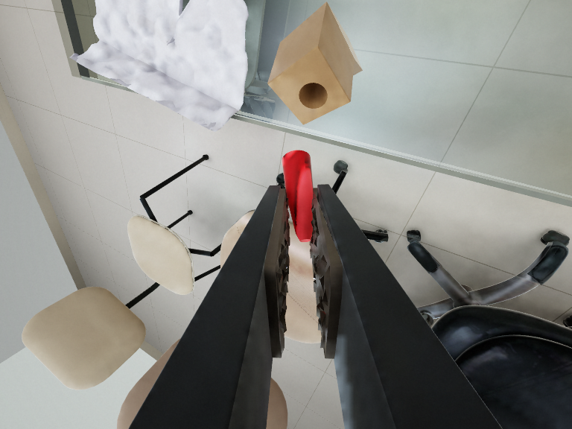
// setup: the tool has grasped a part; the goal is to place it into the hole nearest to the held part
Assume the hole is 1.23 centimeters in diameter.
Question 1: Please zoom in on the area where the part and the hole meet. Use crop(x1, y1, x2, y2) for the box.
crop(210, 20, 440, 250)
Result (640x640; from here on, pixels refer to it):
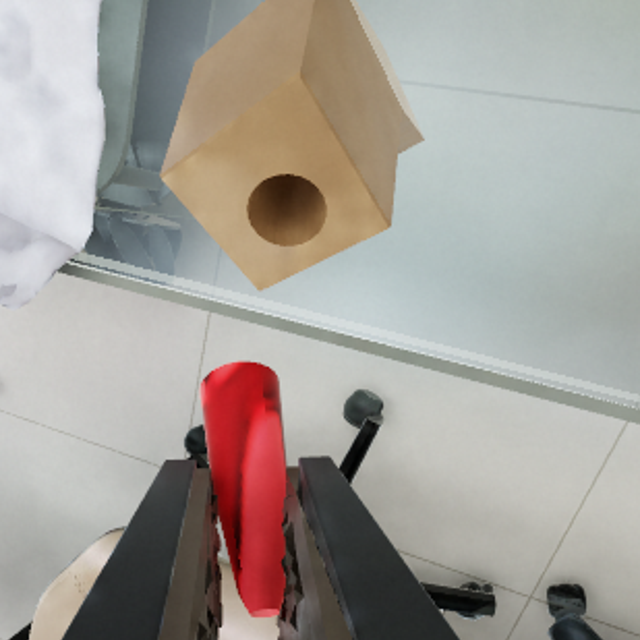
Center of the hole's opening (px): (286, 212)
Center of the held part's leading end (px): (239, 388)
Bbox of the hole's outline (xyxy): [246, 174, 326, 246]
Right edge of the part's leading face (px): (279, 387)
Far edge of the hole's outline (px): (279, 245)
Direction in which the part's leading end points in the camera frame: [-0.07, -0.91, 0.40]
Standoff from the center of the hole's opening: 32.6 mm
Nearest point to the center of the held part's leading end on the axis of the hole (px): (255, 382)
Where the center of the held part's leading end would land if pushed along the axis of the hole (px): (272, 220)
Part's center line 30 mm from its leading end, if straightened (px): (199, 594)

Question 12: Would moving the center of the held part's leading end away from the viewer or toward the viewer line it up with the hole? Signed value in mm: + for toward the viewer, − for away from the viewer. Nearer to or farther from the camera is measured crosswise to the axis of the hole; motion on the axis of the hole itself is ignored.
+1.9

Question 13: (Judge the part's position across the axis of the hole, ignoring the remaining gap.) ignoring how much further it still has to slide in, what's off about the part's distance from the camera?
it's too far

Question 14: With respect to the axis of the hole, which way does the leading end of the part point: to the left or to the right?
Left

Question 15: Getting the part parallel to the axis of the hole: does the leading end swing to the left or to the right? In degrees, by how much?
Right, 14°

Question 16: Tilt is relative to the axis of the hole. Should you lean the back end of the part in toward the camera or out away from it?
away
